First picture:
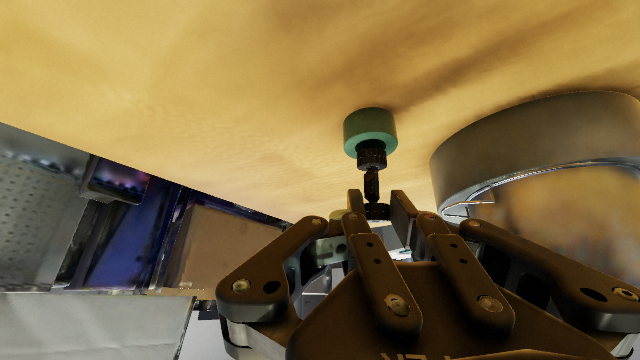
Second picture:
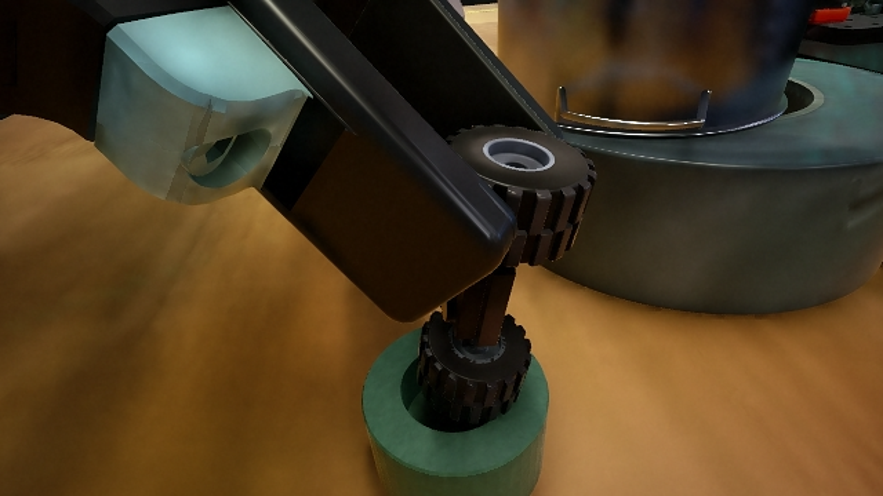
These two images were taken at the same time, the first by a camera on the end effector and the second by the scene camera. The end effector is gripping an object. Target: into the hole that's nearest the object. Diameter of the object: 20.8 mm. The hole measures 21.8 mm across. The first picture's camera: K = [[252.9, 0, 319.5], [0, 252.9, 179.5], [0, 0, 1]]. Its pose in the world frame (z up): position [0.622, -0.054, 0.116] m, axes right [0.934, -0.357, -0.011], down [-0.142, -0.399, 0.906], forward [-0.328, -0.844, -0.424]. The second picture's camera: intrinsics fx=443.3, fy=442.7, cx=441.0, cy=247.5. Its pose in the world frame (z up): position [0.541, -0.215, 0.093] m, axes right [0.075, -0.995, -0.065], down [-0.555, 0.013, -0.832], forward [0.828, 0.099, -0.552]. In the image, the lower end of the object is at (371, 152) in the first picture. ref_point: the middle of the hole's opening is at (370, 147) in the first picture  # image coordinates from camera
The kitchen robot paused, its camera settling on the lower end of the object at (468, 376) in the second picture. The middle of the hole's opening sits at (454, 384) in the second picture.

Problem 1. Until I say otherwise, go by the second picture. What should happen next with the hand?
Swing the object's rear end 9° left and 5° away from the camera, pivoting on its leading end. Move the object 2.9 mm left. Then slide it straight in.
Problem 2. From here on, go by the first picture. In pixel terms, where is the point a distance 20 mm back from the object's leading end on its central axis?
(372, 179)
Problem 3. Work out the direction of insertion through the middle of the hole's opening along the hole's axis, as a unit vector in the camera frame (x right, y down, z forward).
[0.01, -0.91, 0.42]
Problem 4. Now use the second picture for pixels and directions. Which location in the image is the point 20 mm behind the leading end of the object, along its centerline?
(484, 306)
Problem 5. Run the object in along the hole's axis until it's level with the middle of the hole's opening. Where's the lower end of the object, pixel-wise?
(468, 384)
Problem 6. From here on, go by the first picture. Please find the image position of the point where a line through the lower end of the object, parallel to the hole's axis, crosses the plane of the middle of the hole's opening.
(371, 149)
